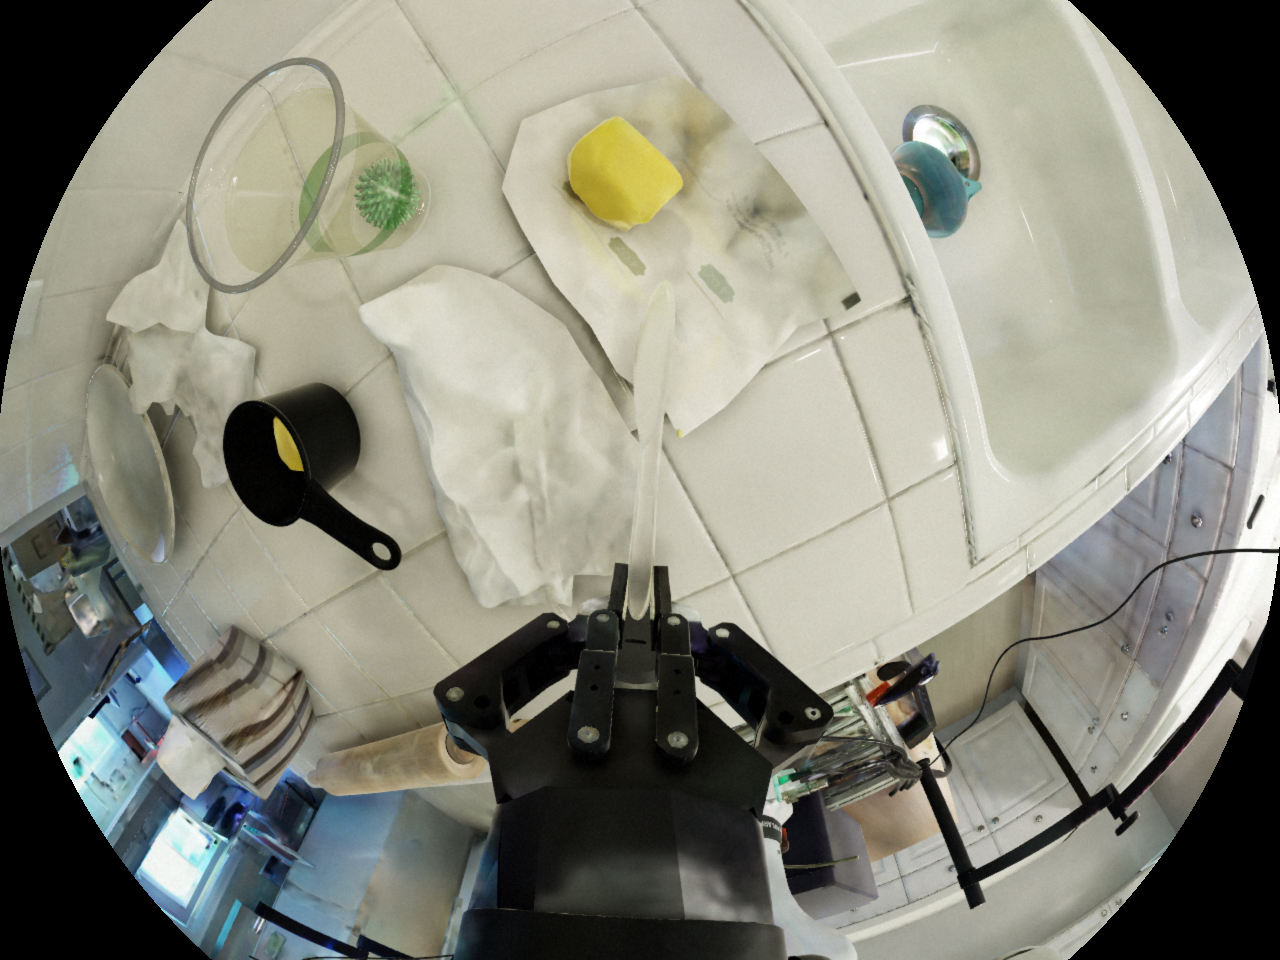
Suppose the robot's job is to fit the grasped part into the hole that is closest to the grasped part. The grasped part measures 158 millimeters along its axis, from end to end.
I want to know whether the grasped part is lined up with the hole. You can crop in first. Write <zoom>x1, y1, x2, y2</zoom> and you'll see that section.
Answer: <zoom>560, 520, 690, 650</zoom>
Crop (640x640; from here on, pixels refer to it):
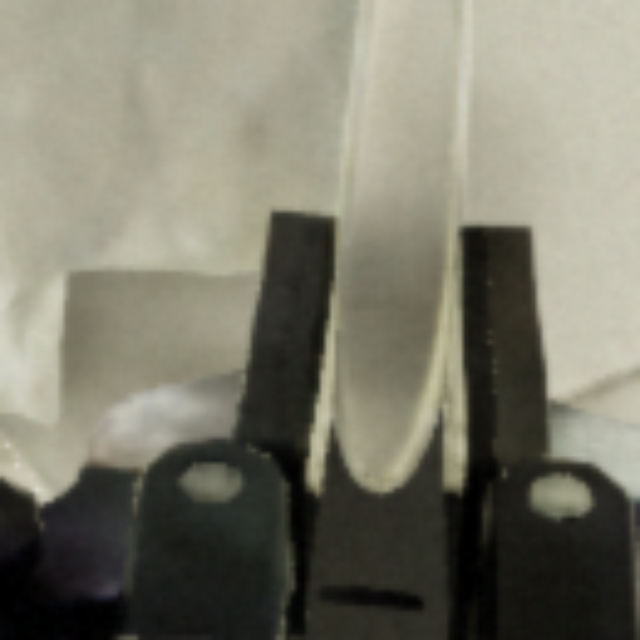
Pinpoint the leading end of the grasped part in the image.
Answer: (376, 488)
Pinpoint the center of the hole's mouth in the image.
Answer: (371, 597)
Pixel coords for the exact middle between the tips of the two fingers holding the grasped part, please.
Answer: (394, 301)
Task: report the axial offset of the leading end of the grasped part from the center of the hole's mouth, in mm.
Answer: 19.1 mm
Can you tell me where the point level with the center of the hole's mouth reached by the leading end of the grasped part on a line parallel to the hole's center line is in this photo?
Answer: (368, 622)
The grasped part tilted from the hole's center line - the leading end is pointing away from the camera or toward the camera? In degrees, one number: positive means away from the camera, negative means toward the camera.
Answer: -1.4
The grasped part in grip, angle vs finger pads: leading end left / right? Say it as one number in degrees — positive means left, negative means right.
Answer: 0.5
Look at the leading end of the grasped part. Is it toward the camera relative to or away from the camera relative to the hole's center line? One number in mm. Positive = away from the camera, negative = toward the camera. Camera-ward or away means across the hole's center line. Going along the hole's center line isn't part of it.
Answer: -4.0
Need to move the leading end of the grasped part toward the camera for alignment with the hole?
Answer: No
